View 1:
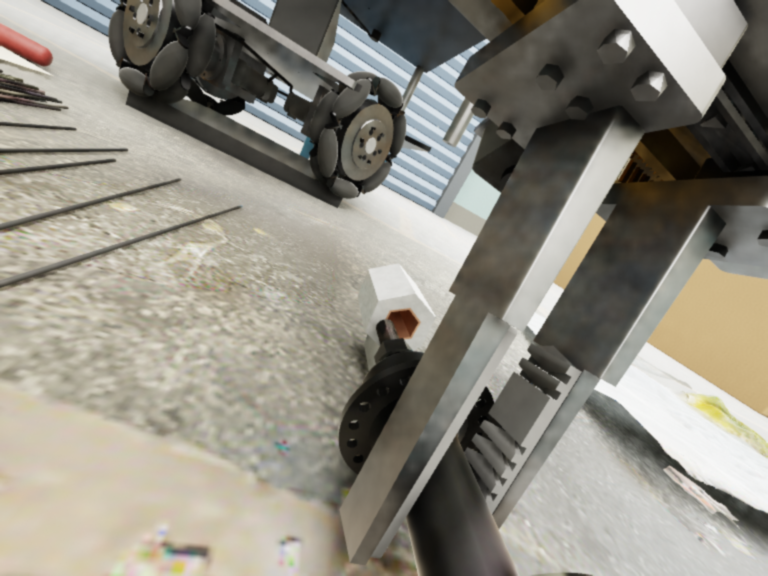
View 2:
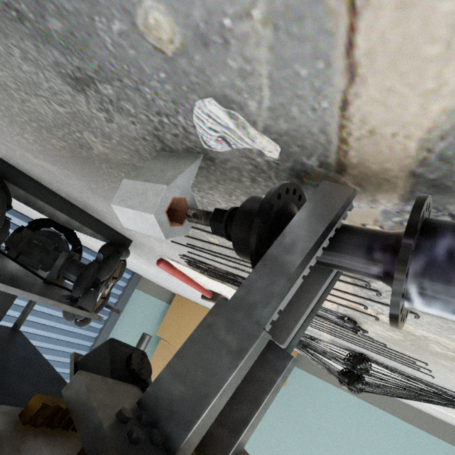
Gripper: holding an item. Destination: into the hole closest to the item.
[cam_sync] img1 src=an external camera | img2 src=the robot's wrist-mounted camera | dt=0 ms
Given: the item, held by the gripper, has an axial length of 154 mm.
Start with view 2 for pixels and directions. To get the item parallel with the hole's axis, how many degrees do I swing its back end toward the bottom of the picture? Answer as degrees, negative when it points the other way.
0.3
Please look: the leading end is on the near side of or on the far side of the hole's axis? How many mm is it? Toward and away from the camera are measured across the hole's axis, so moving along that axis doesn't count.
7.1 mm to the far side
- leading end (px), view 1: (384, 326)
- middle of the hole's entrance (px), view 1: (400, 324)
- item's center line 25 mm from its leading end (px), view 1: (396, 362)
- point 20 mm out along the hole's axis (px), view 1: (411, 352)
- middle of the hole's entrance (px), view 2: (178, 211)
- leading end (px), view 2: (189, 214)
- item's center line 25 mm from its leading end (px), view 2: (227, 222)
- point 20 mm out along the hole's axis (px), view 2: (207, 218)
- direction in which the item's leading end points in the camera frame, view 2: [-0.77, -0.18, 0.61]
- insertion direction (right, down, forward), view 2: [-0.78, -0.18, 0.60]
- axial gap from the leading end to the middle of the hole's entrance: 1.5 mm
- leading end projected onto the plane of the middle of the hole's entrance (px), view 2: (187, 214)
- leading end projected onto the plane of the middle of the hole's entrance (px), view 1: (384, 324)
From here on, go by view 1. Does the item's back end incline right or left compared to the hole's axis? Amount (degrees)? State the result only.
0.5 degrees right
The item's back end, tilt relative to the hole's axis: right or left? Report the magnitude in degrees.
0.5 degrees right
